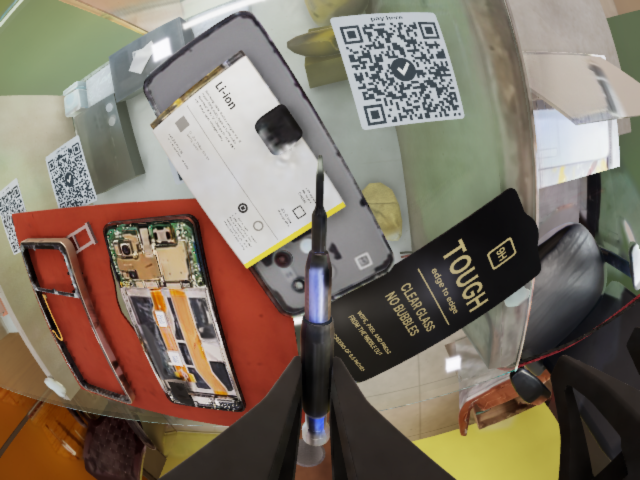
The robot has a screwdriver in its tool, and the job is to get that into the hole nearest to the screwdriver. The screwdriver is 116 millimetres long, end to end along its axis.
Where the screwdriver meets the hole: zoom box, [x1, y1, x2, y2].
[240, 340, 380, 480]
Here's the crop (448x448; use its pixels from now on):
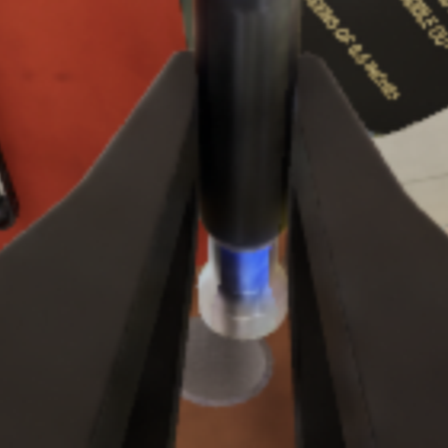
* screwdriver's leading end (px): (243, 307)
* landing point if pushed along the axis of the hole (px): (233, 388)
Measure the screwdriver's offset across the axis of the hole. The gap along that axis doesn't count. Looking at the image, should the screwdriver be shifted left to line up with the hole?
Yes
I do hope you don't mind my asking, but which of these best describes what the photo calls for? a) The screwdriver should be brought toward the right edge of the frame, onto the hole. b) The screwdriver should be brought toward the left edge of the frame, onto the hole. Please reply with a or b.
b
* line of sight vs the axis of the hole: 29°
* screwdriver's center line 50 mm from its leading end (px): (245, 60)
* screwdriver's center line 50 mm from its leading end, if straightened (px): (270, 65)
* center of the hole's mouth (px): (215, 359)
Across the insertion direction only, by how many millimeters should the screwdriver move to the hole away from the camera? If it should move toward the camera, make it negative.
+5 mm
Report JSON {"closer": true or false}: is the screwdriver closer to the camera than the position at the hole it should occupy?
{"closer": true}
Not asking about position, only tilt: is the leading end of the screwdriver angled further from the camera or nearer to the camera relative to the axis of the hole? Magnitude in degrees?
nearer, 1°
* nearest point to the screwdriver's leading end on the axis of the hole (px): (222, 275)
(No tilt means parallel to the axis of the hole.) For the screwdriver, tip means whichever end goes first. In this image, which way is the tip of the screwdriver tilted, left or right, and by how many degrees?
Right, 3 degrees
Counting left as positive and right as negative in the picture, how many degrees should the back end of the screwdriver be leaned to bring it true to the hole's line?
-3°
